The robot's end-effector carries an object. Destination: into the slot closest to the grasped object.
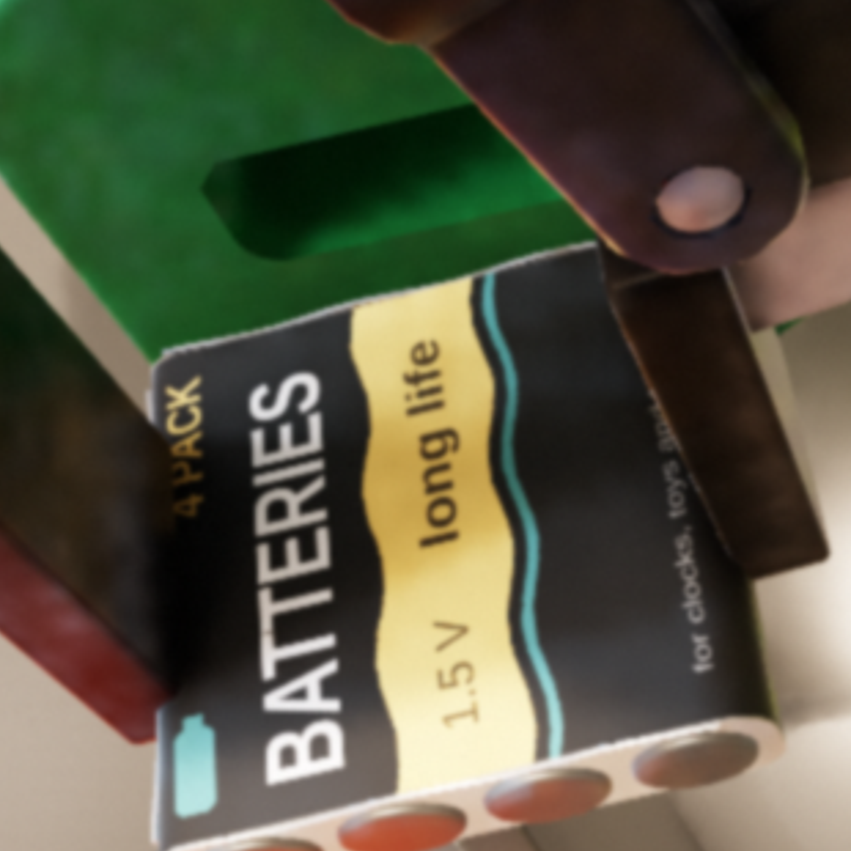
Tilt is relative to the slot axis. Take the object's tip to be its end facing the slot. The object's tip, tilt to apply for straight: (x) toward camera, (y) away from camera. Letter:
y
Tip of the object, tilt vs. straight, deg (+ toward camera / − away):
5°
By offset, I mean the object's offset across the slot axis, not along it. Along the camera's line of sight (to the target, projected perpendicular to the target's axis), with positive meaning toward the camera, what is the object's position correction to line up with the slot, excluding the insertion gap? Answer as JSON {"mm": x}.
{"mm": 3.9}
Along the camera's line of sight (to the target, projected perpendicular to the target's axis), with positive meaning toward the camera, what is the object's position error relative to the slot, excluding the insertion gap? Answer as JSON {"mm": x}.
{"mm": -3.9}
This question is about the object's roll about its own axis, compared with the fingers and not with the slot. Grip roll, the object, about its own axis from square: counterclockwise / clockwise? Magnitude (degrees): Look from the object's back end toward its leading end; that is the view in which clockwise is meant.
0°
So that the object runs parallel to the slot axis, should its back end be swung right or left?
Left
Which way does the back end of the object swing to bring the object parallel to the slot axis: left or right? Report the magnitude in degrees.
4° left
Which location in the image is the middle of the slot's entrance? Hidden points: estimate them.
[481, 161]
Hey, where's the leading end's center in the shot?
[422, 318]
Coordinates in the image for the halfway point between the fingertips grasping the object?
[463, 581]
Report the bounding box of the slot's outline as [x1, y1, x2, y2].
[186, 42, 765, 268]
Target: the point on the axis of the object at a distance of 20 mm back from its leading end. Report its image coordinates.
[445, 532]
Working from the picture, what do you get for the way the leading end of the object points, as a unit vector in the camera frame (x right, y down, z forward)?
[-0.17, -0.85, 0.49]
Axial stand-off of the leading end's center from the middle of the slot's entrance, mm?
14.0 mm
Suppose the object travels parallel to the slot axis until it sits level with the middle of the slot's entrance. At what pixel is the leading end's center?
[421, 192]
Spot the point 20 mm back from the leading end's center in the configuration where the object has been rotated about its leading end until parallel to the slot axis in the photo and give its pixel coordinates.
[425, 523]
